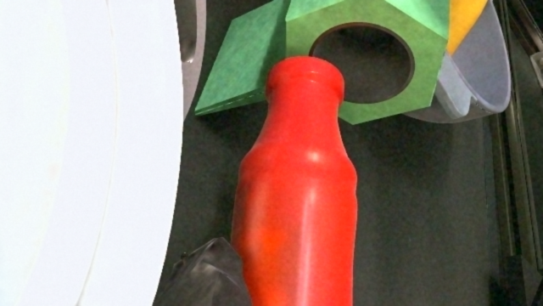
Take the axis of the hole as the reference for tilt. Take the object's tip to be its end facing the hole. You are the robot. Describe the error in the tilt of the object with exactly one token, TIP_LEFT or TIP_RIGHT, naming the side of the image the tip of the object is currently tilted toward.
TIP_LEFT
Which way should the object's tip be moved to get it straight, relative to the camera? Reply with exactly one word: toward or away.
away
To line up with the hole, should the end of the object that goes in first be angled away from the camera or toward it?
away
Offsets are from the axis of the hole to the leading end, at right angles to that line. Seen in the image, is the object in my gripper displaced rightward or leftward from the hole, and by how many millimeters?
Leftward, 14.1 mm
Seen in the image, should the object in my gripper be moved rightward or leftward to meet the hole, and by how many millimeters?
Rightward, 14.1 mm
